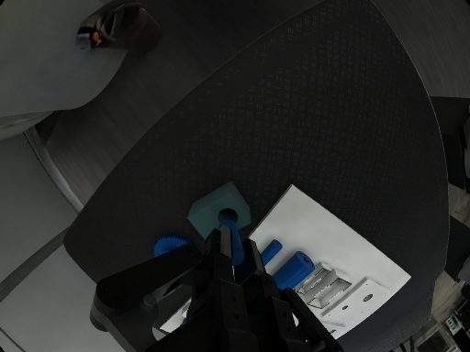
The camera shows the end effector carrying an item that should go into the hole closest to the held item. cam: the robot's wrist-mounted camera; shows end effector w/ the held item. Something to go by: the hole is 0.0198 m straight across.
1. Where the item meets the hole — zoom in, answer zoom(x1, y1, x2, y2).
zoom(190, 160, 290, 260)
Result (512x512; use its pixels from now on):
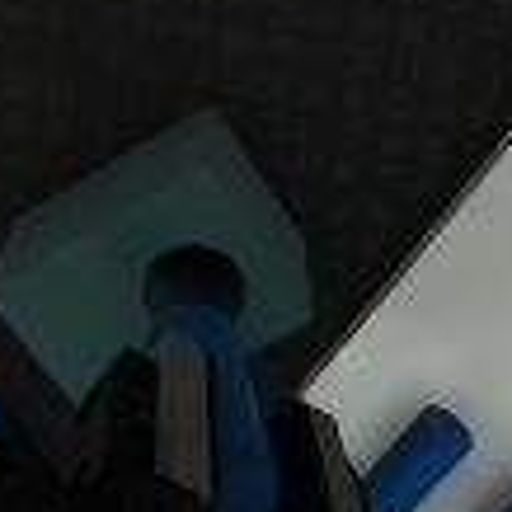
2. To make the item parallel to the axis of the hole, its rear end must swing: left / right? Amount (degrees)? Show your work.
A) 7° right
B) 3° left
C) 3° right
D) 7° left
Leading end at (190, 343)
30 mm back along its center line: (208, 426)
If it were straight, that would be at (182, 445)
The difference has a component of 24.3 px right
At about 6.56 px/mm, that's 24.3 / 6.56 = 3.7 mm
Its rear end leans asin(3.7 / 30) = 7° that way, so its leading end points left
So: D
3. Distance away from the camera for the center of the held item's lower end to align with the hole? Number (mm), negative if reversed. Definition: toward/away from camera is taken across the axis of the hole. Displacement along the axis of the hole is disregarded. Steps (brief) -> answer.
Leading end at (190, 343), hole at (193, 291)
Gap along the axis ≈ 11.8 mm
Pushed straight in, it lands at (193, 310)
Its miss has a component of 18.1 px farther from the camera
Scale that way ≈ 4.58 px/mm
Offset = 18.1 / 4.58 = 4.0 mm
So: -4.0
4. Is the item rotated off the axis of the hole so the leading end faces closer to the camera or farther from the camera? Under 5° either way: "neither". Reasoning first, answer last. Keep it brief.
Leading end at (190, 343)
30 mm back along its center line: (208, 426)
If it were straight, that would be at (182, 445)
The difference has a component of 18.7 px closer to the camera
At about 5.11 px/mm, that's 18.7 / 5.11 = 3.7 mm
Its rear end leans asin(3.7 / 30) = 7° that way, so its leading end points farther from the camera
So: farther
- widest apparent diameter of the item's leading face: 90 px
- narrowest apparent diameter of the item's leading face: 80 px
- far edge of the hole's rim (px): (190, 336)
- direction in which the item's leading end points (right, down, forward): [-0.12, -0.19, 0.97]
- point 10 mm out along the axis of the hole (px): (191, 319)
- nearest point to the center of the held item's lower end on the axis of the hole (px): (191, 324)
